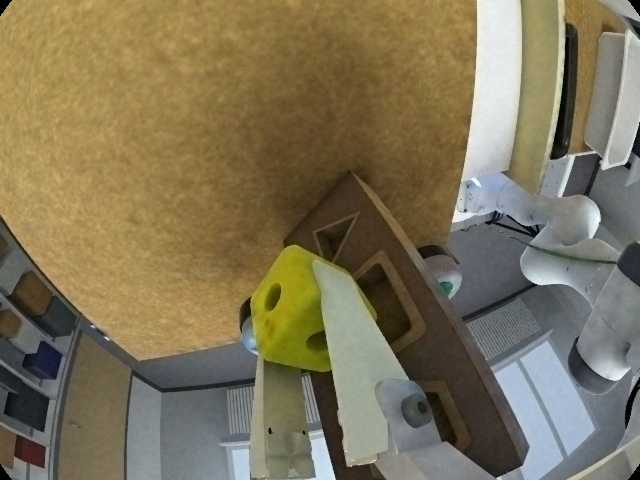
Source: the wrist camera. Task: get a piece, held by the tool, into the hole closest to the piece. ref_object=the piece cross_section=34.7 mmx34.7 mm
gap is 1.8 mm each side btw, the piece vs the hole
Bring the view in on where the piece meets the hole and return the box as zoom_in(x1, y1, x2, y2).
zoom_in(200, 210, 460, 470)
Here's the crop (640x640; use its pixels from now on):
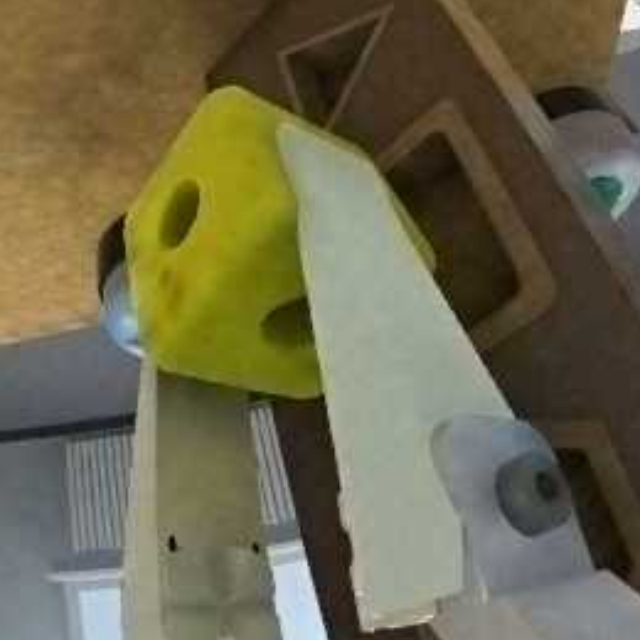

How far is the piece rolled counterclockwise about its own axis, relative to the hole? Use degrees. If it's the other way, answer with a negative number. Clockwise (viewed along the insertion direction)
11

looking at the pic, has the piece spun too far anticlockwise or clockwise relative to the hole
anticlockwise

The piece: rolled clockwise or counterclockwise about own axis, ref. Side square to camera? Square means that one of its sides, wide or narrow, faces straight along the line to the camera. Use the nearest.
clockwise
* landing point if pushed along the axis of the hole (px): (376, 283)

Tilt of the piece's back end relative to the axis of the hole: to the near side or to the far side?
far side

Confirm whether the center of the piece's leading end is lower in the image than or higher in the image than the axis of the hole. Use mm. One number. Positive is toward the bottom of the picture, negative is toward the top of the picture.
5
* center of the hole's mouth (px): (400, 262)
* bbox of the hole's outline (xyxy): [306, 124, 526, 401]
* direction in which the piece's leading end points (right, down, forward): [0.77, 0.42, 0.48]
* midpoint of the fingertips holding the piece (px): (254, 212)
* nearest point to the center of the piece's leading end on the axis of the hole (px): (371, 251)

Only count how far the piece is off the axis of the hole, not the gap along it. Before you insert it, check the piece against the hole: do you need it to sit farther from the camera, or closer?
Closer

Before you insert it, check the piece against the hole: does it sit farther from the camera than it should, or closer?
Farther
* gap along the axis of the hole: 8 mm
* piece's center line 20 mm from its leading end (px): (255, 242)
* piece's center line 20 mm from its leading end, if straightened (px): (261, 245)

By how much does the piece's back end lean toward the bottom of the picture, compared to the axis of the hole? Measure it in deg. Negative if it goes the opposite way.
0
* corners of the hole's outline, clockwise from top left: (306, 238), (440, 124), (526, 290), (355, 401)

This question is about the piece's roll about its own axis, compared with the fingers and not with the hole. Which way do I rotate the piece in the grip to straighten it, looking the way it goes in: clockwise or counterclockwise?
clockwise

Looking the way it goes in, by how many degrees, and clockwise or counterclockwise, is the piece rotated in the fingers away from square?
It's rotated 12° counterclockwise away from square.
